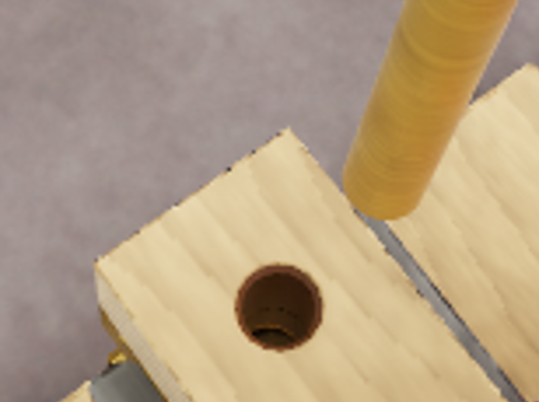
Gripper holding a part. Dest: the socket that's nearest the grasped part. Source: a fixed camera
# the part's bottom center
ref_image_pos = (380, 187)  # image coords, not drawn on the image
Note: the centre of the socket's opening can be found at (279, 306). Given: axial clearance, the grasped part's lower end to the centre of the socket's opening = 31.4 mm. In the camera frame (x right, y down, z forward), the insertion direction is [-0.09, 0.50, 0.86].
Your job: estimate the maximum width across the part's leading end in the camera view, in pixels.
84 px

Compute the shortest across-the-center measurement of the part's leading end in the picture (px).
77 px

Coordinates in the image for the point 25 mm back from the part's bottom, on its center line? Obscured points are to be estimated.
(449, 24)

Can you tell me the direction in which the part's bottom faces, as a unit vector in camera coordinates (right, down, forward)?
[-0.14, 0.54, 0.83]

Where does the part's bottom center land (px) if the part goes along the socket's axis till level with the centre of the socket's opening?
(342, 309)

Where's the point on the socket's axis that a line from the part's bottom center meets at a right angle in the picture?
(303, 184)

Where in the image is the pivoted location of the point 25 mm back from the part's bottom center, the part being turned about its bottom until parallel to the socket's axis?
(427, 42)

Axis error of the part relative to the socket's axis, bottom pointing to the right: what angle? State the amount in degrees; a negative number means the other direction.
-2.4

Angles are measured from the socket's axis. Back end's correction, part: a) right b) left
b

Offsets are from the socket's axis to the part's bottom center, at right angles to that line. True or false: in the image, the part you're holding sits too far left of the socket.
False

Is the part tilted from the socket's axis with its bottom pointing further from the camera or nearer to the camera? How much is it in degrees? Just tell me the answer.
nearer, 3.5°
